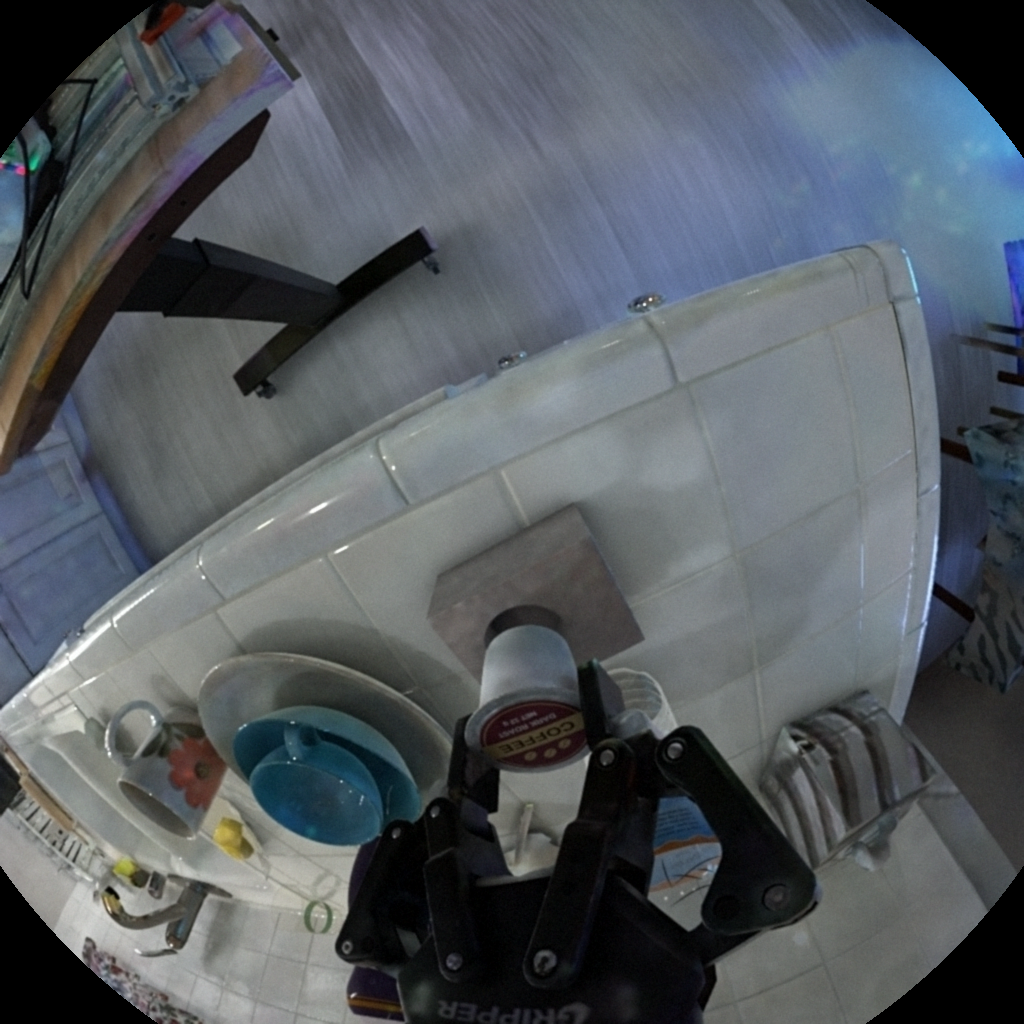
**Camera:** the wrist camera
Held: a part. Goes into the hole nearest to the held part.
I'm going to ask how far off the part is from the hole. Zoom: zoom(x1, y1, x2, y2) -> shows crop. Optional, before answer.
zoom(410, 550, 650, 790)
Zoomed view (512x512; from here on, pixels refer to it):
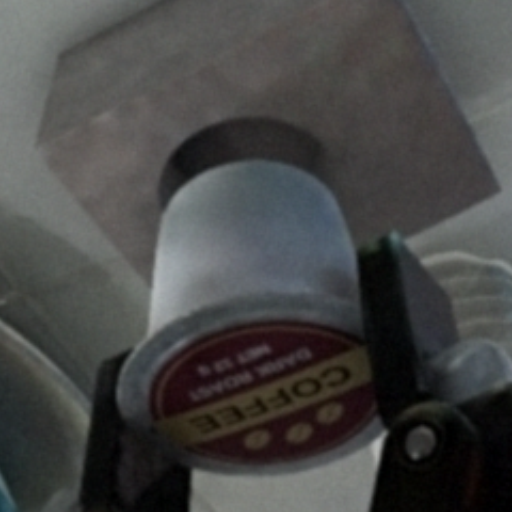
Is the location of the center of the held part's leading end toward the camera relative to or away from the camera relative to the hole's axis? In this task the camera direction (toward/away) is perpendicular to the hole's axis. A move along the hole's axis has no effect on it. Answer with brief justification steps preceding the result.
Leading end at (250, 228), hole at (249, 192)
Gap along the axis ≈ 20.1 mm
Pushed straight in, it lands at (245, 172)
Its miss has a component of 20.6 px toward the camera
Scale that way ≈ 3.49 px/mm
Offset = 20.6 / 3.49 = 5.9 mm
Answer: toward
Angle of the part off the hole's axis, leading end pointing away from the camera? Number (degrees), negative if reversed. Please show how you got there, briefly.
Leading end at (250, 228)
30 mm back along its center line: (262, 333)
If it were straight, that would be at (260, 330)
The difference has a component of 3.3 px away from the camera
At about 3.72 px/mm, that's 3.3 / 3.72 = 0.9 mm
Its rear end leans asin(0.9 / 30) = 2° that way, so its leading end points toward the camera
Answer: -2
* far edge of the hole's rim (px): (255, 259)
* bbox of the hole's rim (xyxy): [158, 116, 338, 259]
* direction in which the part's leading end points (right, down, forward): [-0.04, -0.37, 0.93]
